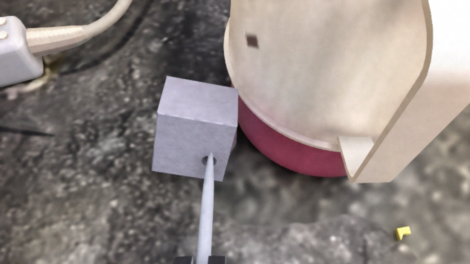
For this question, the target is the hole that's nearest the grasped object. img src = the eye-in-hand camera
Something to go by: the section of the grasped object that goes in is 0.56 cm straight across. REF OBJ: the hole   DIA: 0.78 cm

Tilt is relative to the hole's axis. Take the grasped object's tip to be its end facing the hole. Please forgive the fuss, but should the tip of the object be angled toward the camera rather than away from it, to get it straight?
No

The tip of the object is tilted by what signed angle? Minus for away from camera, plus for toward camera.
+2°

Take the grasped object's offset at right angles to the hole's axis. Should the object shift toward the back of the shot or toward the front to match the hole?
Toward the back

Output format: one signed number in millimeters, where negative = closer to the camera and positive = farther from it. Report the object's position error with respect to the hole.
-6
